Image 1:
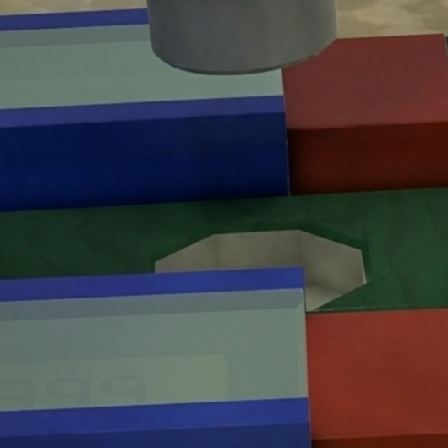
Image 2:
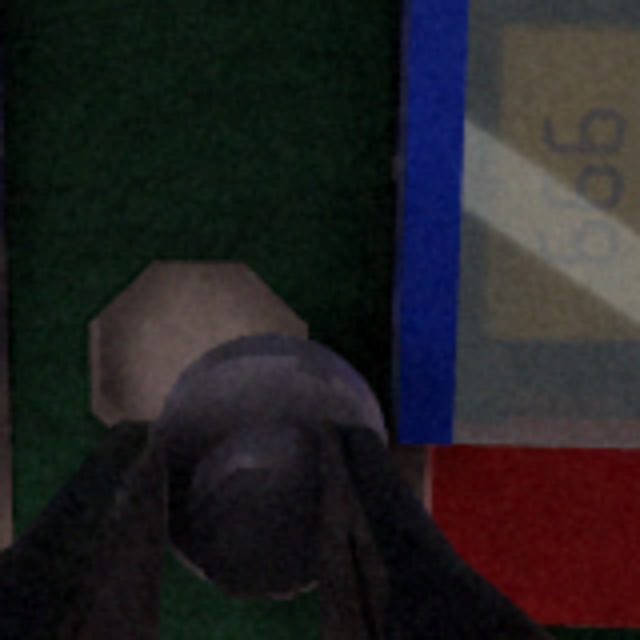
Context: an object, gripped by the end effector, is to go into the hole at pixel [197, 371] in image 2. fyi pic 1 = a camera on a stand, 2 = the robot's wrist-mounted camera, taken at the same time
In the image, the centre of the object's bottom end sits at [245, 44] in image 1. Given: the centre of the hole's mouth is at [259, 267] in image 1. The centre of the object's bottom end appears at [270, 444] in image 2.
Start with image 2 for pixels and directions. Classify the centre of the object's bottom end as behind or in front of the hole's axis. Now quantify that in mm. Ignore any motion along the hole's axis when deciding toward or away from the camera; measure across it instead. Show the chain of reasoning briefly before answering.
Image 2: leading end at [270, 444], hole at [197, 371]
Image 1: leading end at [245, 44], hole at [259, 267]
Let g be the gap along the axis, d the offset away from image 2's camera, and s the offset to the right in image 2
s ≈ 10.7 mm
In image 2 it looks 5.3 mm out along the axis: 0.3 g + 0.95 d - 0.09 s = 5.3
In image 1 it looks 31.0 mm out along the axis: 0.91 g - 0.08 d + 0.4 s = 31.0
Solving: g = 29.1 mm, d = -2.6 mm
So: In front, 2.6 mm
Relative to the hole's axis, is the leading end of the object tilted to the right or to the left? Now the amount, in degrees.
0°
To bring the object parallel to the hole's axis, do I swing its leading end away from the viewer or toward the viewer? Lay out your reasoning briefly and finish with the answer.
Leading end at [270, 444]
20 mm back along its center line: [264, 502]
If it were straight, that would be at [261, 512]
The difference has a component of 9.8 px toward the viewer
At about 9.64 px/mm, that's 9.8 / 9.64 = 1.0 mm
Its rear end leans asin(1.0 / 20) = 3° that way, so its leading end points away from the viewer
So: Toward
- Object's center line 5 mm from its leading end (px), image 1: [242, 10]
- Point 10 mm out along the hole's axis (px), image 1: [256, 201]
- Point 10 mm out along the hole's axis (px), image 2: [190, 393]
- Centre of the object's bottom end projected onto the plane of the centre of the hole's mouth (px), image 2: [280, 371]
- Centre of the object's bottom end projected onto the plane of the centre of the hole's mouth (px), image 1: [255, 235]
